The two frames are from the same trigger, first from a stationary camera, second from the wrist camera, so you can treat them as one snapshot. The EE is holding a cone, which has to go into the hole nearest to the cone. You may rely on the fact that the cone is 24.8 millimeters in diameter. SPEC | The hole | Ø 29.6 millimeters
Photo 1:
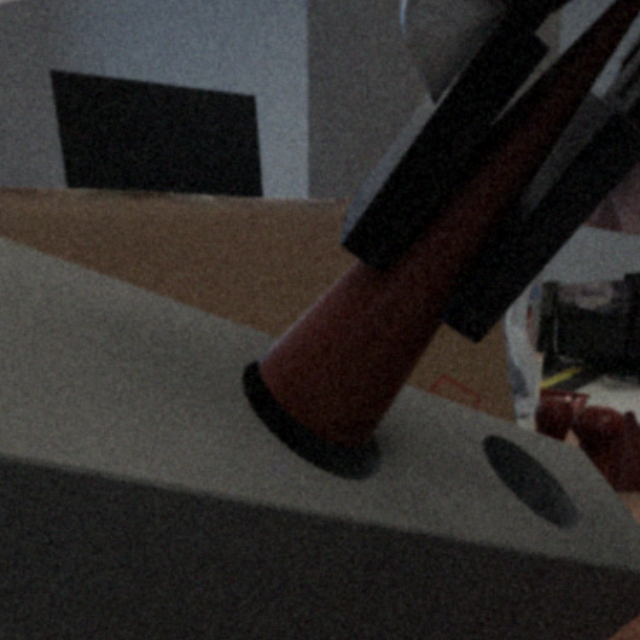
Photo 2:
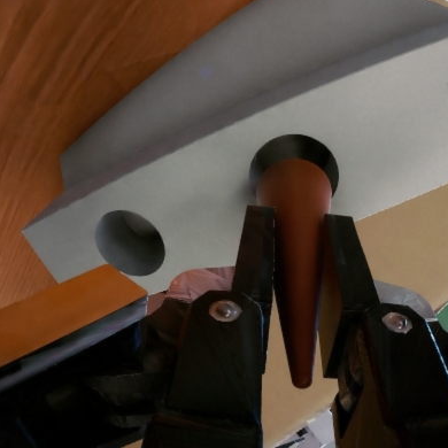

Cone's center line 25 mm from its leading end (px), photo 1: [402, 290]
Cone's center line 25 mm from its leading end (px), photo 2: [295, 231]
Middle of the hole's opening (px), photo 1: [314, 418]
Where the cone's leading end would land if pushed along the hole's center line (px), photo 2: [294, 192]
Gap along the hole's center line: 1.1 mm
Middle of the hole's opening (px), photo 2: [293, 177]
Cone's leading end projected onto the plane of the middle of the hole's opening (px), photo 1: [313, 402]
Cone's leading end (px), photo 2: [294, 194]
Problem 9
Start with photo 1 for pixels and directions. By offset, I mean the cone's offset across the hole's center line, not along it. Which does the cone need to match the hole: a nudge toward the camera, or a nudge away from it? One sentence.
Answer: It needs a nudge toward the camera.
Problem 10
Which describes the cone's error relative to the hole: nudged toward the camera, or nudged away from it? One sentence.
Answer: It's nudged away from the camera.
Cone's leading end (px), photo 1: [316, 397]
